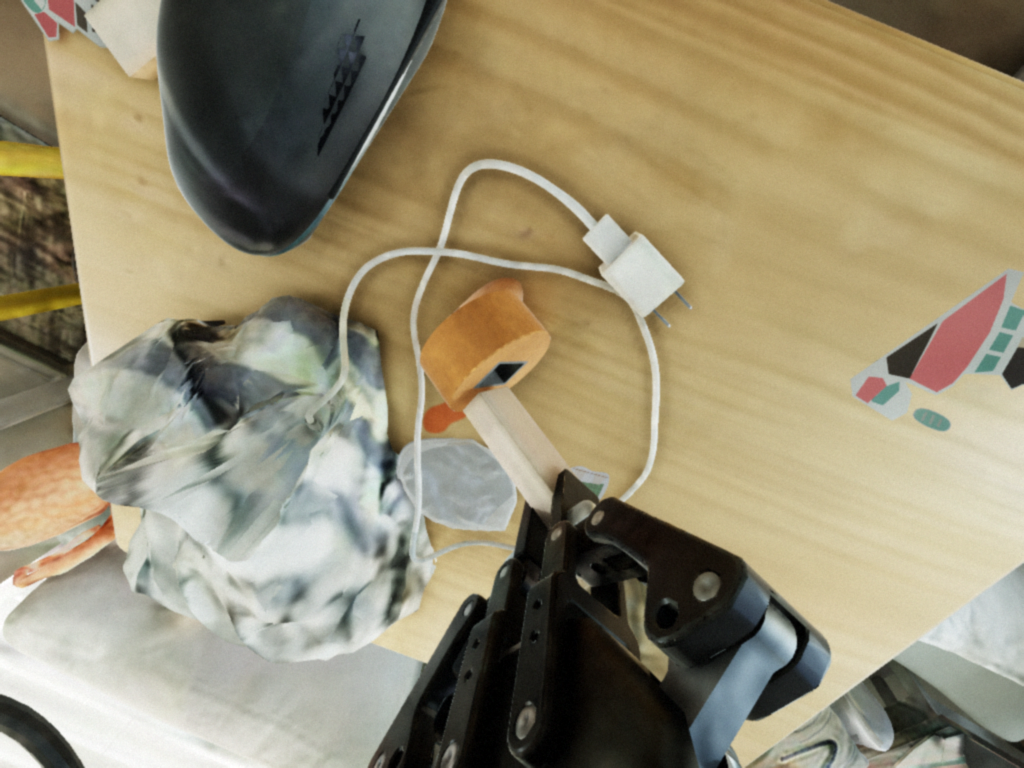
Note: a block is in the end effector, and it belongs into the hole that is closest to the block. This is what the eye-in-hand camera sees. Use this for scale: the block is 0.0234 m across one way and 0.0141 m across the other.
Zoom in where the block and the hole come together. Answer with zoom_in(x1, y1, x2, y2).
zoom_in(410, 340, 600, 530)
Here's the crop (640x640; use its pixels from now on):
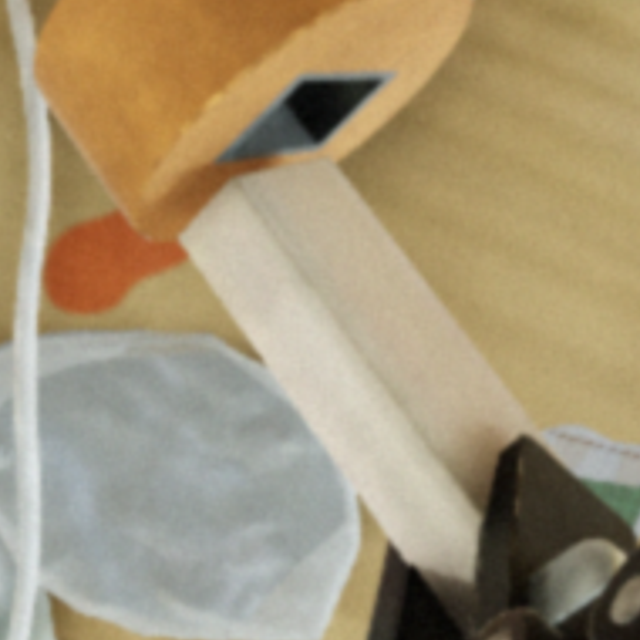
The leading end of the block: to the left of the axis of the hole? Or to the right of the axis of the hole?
Left
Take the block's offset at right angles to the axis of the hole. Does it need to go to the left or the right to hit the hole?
right
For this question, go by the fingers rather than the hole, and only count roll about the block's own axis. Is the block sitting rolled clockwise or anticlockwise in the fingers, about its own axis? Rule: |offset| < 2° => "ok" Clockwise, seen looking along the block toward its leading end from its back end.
Anticlockwise
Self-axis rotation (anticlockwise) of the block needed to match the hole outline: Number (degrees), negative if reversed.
-6
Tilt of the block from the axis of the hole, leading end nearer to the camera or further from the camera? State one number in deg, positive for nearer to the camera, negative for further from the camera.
0
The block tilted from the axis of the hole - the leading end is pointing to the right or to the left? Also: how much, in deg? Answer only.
0°
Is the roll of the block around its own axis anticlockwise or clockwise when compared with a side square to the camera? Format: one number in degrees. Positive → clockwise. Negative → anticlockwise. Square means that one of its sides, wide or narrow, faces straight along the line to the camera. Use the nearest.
-35
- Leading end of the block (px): [254, 194]
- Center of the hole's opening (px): [310, 115]
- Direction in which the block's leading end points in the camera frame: [-0.59, -0.76, 0.27]
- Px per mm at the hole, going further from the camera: 2.1
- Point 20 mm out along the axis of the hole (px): [392, 223]
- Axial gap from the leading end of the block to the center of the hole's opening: 5 mm
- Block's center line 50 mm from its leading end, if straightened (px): [467, 486]
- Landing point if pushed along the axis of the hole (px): [235, 168]
